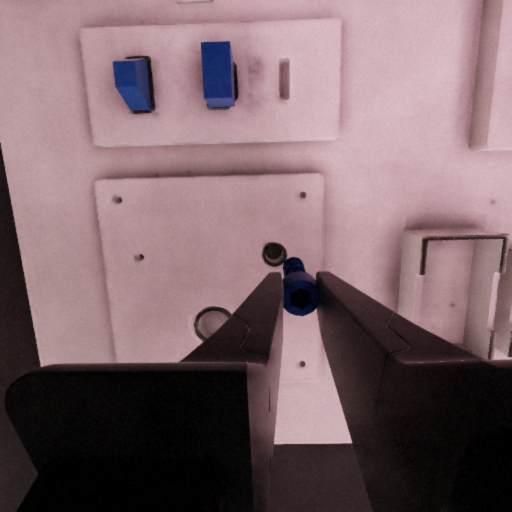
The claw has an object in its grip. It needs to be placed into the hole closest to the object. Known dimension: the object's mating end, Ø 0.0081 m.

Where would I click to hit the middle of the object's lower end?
[293, 266]

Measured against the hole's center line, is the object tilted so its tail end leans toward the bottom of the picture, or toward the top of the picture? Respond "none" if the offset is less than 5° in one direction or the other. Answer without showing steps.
down

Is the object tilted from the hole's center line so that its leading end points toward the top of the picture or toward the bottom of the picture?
up

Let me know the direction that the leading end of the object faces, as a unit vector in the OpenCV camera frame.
[0.02, -0.34, 0.94]

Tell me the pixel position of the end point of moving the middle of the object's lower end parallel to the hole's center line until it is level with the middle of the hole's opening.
[286, 249]

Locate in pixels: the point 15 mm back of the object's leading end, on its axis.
[296, 281]

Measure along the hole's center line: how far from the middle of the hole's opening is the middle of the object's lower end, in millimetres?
Unclear when looking along the axis: about 32 to 49 mm. A look from the side would settle it.

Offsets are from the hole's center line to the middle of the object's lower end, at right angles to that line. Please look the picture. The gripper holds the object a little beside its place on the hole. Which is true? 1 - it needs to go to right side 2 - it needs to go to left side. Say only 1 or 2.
2

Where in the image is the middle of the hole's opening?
[274, 254]

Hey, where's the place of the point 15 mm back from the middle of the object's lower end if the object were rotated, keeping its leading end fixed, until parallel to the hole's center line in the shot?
[297, 276]

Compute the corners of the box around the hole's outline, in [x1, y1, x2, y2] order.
[265, 245, 283, 263]

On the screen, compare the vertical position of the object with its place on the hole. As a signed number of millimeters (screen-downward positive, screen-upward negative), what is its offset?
-2 mm

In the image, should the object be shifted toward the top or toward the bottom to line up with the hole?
Toward the bottom
